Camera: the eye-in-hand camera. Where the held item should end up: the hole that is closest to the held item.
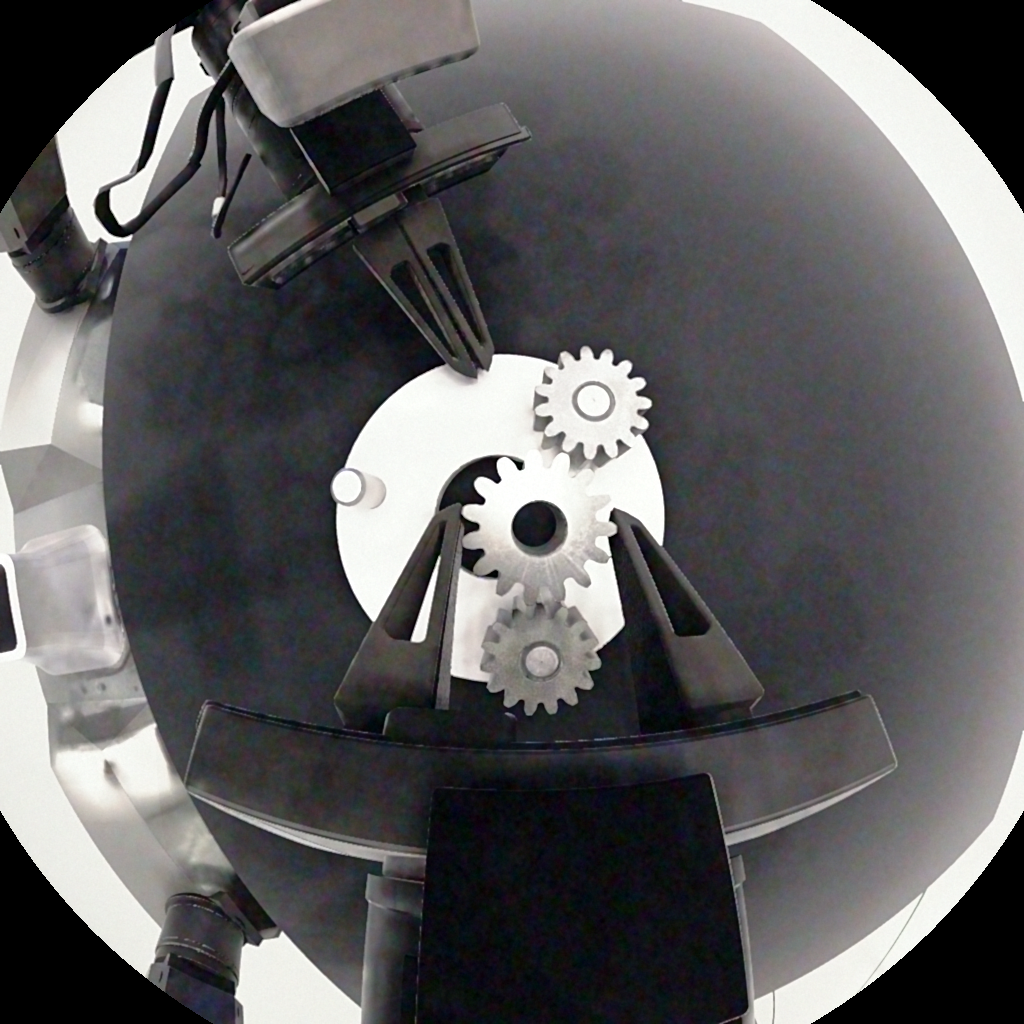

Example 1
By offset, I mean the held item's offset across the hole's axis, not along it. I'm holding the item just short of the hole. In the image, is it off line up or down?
down
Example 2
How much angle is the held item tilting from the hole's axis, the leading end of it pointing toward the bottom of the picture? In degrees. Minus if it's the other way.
-3
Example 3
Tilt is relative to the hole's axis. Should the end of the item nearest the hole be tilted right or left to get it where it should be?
right
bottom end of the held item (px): (533, 524)
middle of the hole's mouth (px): (496, 517)
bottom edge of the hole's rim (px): (496, 580)
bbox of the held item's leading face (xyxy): [470, 460, 596, 586]
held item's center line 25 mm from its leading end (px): (539, 527)
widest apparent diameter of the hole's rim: 126 px
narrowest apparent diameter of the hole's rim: 124 px
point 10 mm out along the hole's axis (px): (494, 516)
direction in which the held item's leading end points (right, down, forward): [-0.01, -0.01, 1.00]
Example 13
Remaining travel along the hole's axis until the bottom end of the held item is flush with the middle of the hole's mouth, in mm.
Hard to tell when looking along the axis: probably 15 to 32 mm. A side view would settle it.
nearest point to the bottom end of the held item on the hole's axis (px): (491, 515)
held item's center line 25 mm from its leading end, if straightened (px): (536, 523)
